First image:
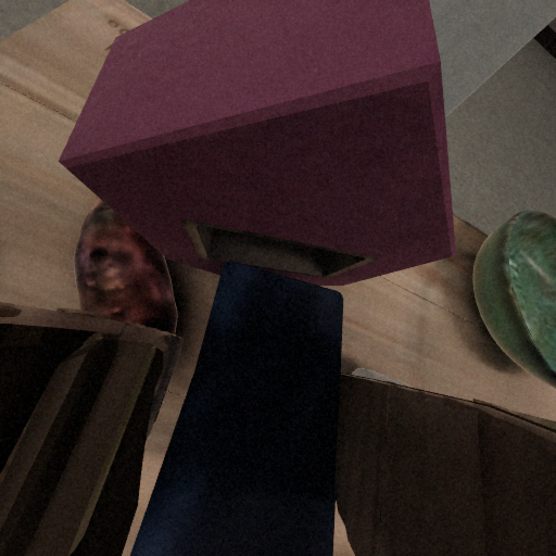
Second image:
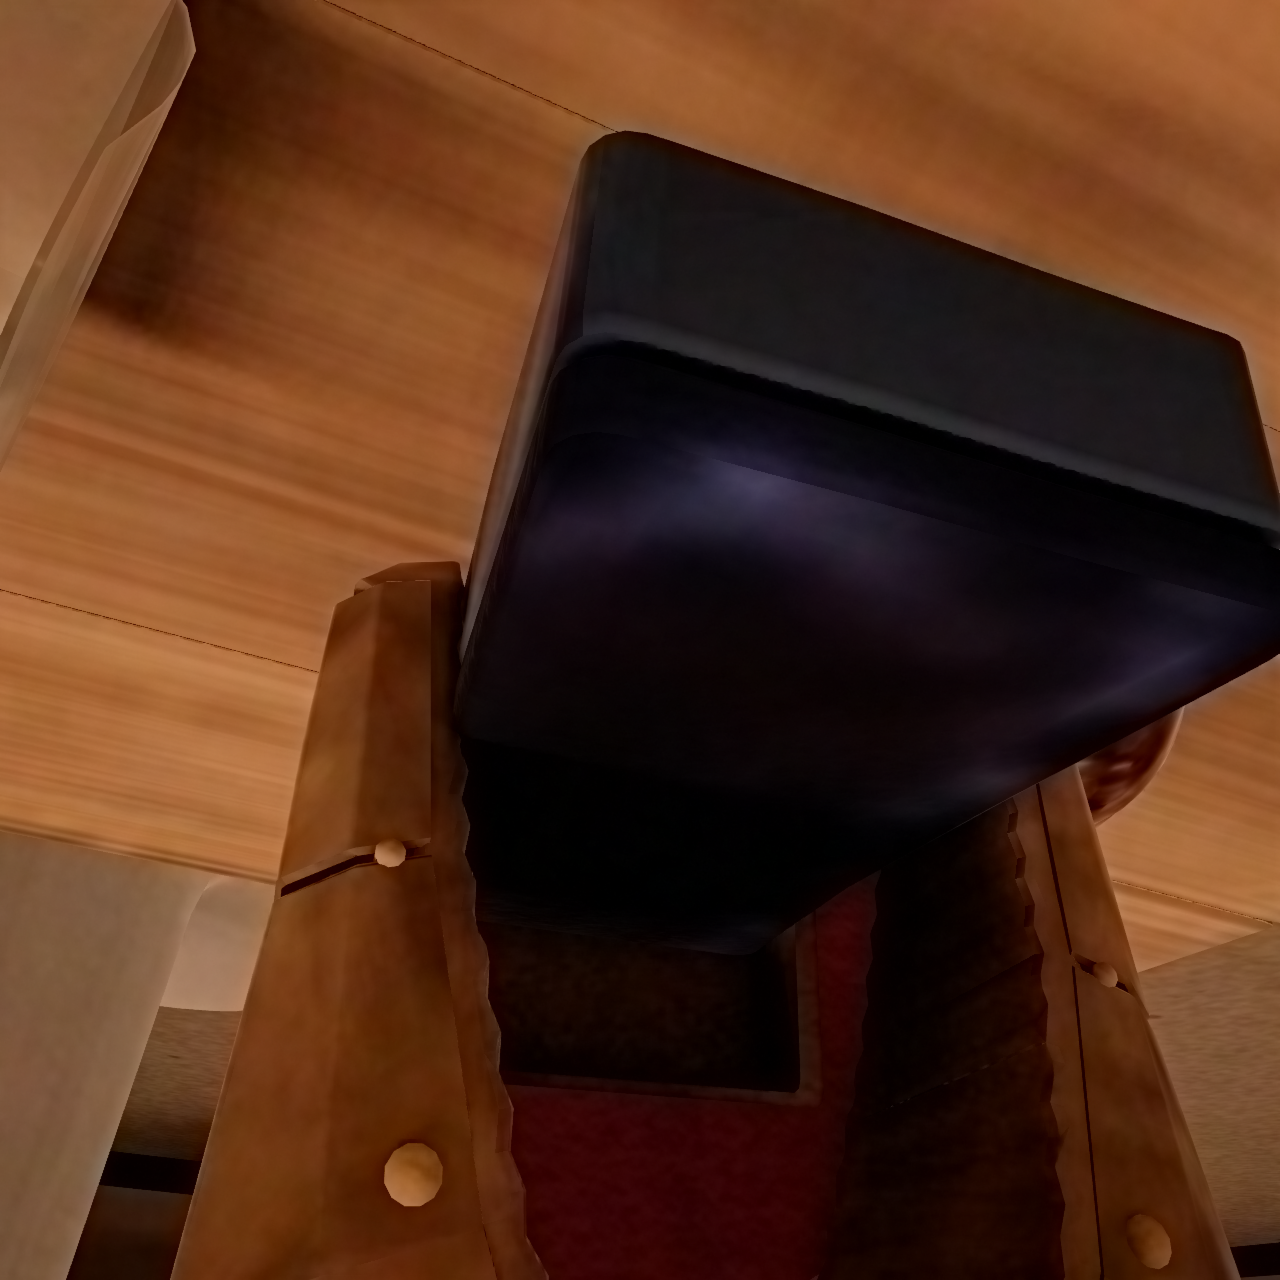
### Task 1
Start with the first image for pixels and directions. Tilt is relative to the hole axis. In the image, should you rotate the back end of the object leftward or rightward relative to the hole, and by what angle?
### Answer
Rightward, 6°

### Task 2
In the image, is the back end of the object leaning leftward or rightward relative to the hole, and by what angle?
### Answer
Leftward, 6°

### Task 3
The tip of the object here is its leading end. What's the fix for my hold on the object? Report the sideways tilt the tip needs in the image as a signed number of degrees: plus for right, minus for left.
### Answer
-6°

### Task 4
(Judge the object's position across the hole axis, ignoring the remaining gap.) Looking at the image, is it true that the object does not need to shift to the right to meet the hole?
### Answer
Yes

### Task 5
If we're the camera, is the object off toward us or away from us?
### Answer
away from us

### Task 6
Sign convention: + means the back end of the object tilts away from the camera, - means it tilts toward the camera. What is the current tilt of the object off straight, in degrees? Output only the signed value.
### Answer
-7

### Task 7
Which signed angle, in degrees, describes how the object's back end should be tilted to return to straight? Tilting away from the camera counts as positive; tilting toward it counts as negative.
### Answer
+7°

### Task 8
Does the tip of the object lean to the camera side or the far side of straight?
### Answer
It leans to the far side, by 7°.
